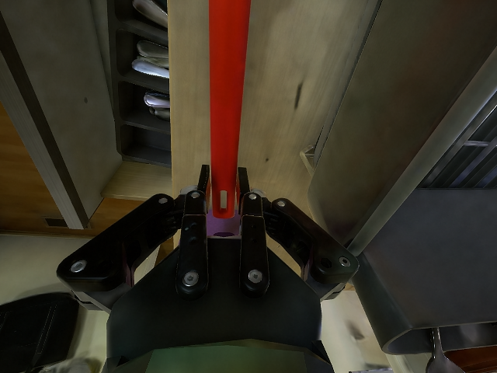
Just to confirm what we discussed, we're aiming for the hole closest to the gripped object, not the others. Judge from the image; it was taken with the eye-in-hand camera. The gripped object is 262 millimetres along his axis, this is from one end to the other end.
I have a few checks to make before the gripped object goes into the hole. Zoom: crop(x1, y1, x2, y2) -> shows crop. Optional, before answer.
crop(180, 140, 310, 270)
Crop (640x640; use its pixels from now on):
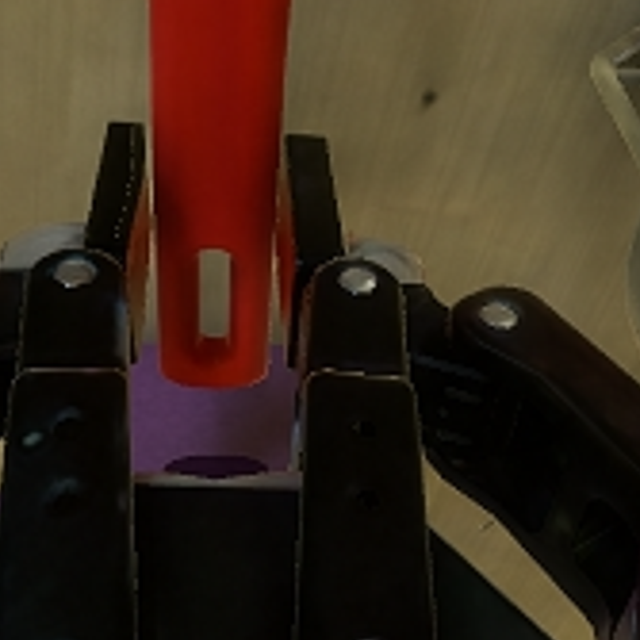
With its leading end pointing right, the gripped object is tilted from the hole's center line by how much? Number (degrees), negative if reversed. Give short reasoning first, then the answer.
Leading end at x=213, y=377
50 mm back along its center line: x=219, y=177
If it were straight, that would be at x=202, y=177
The difference has a component of 17.5 px right
At about 6.01 px/mm, that's 17.5 / 6.01 = 2.9 mm
Its back end leans asin(2.9 / 50) = 3° that way, so its leading end points left
Answer: -3
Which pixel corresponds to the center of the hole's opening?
x=215, y=474
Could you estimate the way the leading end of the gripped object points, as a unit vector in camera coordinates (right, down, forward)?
[-0.10, 0.77, 0.63]
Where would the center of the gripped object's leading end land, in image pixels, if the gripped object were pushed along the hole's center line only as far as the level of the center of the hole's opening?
x=218, y=475
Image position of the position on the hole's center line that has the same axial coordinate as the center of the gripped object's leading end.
x=209, y=376
